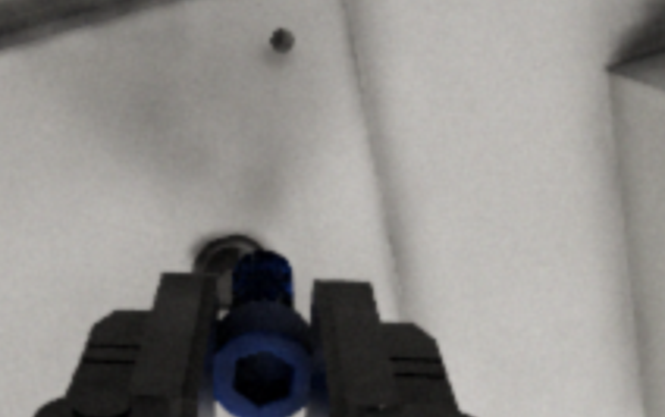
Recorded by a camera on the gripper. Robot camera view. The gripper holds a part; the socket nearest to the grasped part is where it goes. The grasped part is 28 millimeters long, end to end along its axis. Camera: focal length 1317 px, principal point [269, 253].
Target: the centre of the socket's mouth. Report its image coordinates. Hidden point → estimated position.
[231, 273]
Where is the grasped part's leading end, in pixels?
[262, 275]
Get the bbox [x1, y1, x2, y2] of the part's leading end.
[232, 247, 292, 302]
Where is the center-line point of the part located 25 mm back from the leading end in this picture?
[262, 365]
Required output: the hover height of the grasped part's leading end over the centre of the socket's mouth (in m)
0.0096 m
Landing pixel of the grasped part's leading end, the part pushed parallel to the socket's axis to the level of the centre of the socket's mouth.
[241, 252]
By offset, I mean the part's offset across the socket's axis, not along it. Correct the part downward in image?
Yes
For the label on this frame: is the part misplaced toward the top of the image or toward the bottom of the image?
Top
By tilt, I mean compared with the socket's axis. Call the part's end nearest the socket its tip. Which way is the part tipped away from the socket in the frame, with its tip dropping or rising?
rising
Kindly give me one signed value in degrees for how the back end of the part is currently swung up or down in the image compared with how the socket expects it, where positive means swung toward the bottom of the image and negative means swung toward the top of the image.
+5°
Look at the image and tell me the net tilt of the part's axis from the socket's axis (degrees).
19°
